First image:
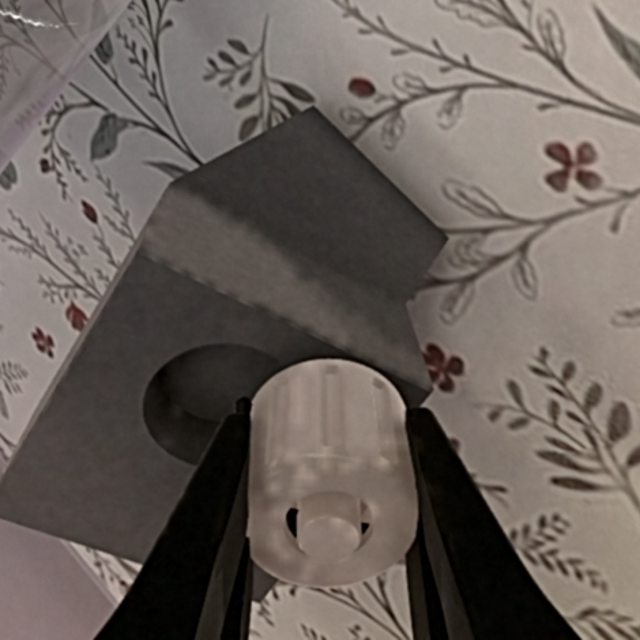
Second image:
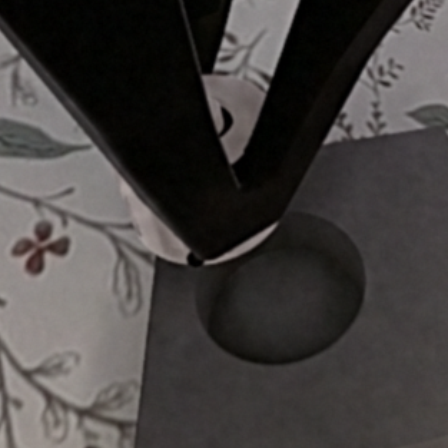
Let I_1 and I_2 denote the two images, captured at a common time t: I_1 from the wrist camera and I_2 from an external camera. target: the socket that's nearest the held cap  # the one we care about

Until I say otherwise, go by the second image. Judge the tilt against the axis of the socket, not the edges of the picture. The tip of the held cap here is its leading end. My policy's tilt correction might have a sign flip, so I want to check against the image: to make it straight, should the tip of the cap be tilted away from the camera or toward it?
The tip should be tilted toward the camera.

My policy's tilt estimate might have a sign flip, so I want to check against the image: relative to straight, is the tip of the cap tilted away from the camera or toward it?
The tip is tilted away from the camera.

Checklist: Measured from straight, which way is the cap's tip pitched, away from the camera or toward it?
The tip is pitched 3.3° away from the camera.

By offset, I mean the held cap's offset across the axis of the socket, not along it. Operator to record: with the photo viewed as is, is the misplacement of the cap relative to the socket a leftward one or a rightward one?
Leftward

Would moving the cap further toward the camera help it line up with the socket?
Yes

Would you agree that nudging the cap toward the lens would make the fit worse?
No
